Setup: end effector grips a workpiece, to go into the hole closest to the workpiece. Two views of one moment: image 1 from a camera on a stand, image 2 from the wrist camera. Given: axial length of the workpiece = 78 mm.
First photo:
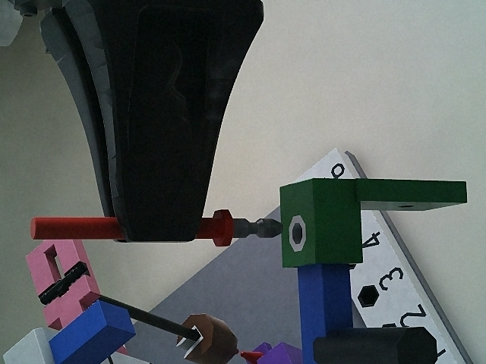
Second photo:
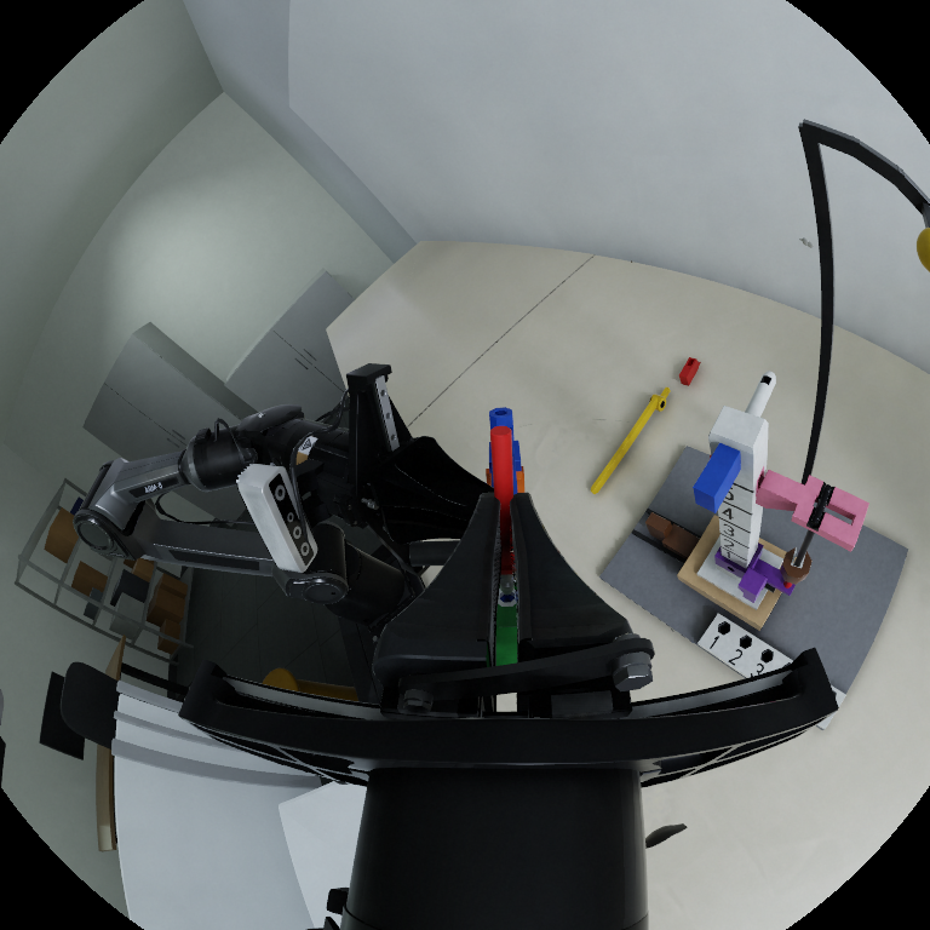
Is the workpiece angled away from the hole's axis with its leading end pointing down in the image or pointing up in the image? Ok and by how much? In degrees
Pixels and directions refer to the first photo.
1° up

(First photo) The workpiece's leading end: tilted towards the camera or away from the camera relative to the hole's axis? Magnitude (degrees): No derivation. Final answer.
1° towards

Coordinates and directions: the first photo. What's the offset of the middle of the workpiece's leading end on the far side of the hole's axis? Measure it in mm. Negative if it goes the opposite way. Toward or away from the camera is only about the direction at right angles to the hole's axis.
+0.4

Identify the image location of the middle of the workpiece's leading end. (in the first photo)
(281, 228)

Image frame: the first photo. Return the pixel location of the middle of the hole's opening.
(297, 233)

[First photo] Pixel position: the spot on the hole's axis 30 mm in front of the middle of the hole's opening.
(208, 232)

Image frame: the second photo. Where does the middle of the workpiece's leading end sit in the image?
(507, 592)

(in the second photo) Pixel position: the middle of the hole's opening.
(507, 596)

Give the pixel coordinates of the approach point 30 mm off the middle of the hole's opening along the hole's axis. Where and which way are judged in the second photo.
(504, 550)

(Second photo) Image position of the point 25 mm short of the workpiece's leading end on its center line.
(506, 553)

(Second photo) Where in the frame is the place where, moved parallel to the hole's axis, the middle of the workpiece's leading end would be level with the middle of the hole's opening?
(507, 599)

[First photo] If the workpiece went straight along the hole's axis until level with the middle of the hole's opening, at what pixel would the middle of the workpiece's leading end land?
(297, 228)

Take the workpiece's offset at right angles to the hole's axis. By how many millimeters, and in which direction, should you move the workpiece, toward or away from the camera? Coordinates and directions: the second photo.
1.6 mm away from the camera
